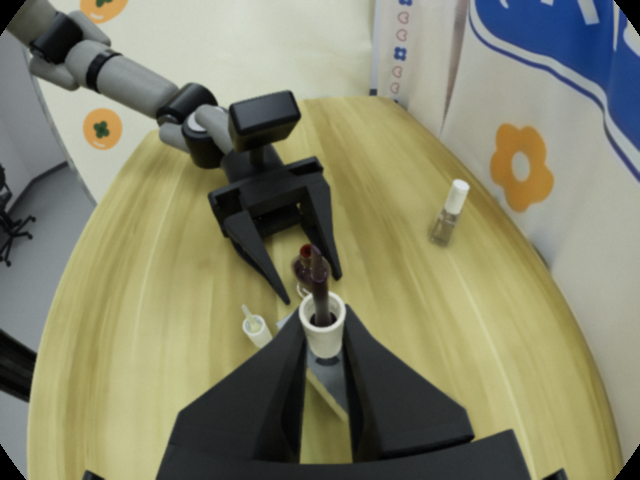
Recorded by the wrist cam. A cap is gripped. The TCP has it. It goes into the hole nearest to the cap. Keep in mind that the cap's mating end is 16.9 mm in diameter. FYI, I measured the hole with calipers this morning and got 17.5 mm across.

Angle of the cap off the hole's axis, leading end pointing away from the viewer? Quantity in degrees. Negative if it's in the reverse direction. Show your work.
If it were straight, the cap would be seen about 19° from end-on
It's seen about 17° from end-on
Its rear end leans 19 - 17 = 2° toward the viewer, so its leading end points away from the viewer
Answer: 2

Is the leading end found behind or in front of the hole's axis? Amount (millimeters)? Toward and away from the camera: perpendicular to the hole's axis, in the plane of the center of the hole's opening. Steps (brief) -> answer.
Leading end at [325, 343], hole at [327, 350]
Gap along the axis ≈ 6.0 mm
Pushed straight in, it lands at [325, 347]
Its miss has a component of 3.2 px away from the viewer
Scale that way ≈ 1.79 px/mm
Offset = 3.2 / 1.79 = 1.8 mm
Answer: behind, 1.8 mm

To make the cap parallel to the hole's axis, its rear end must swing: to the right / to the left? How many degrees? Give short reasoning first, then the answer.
Leading end at [325, 343]
50 mm back along its center line: [320, 298]
If it were straight, that would be at [323, 295]
The difference has a component of 2.9 px to the left
At about 3.01 px/mm, that's 2.9 / 3.01 = 1.0 mm
Its rear end leans asin(1.0 / 50) = 1° that way, so its leading end points to the right
Answer: right, 1°
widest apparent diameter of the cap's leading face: 32 px
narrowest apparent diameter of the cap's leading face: 29 px
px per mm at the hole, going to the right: 1.9
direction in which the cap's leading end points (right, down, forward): [0.05, 0.64, 0.76]
